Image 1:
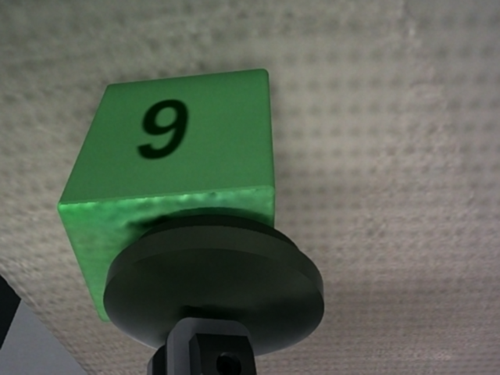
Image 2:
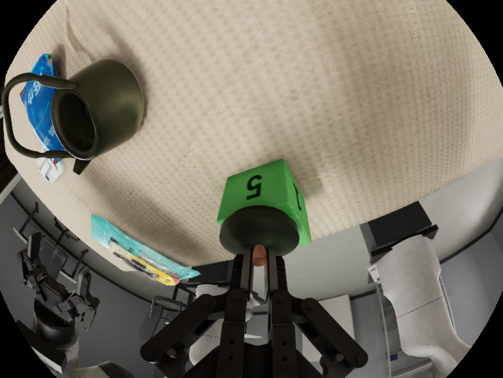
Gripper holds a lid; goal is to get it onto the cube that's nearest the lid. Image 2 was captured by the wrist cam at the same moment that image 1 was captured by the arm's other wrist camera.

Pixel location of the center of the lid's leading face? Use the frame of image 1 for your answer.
(217, 271)

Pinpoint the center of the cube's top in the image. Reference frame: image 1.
(173, 269)

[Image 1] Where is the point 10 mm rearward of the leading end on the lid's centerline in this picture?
(215, 298)

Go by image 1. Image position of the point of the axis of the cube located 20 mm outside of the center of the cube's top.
(164, 325)

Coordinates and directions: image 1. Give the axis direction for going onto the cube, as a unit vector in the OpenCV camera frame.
[0.00, -0.71, 0.71]

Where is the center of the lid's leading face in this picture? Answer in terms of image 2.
(259, 227)

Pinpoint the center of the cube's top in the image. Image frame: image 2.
(267, 234)

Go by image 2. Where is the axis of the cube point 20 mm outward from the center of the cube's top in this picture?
(266, 253)

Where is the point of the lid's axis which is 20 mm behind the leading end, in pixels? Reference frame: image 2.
(259, 247)

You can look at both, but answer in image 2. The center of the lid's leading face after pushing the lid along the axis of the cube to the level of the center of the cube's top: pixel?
(259, 225)

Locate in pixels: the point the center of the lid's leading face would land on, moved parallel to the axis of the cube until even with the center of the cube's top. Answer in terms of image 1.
(217, 266)

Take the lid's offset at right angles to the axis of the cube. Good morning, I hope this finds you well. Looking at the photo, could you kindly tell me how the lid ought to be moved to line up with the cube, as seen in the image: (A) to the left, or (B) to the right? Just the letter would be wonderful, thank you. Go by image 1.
A

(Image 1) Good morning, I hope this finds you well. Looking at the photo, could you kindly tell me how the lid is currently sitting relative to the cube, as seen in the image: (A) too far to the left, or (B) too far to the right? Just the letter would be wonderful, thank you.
B

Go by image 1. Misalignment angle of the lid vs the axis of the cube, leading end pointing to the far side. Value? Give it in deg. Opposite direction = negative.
-0.8

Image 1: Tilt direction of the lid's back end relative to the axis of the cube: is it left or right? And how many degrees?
0.3° left

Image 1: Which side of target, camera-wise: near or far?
Near.

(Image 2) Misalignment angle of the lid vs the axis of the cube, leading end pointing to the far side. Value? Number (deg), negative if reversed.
-0.1

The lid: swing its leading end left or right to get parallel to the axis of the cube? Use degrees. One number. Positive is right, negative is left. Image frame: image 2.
0.9
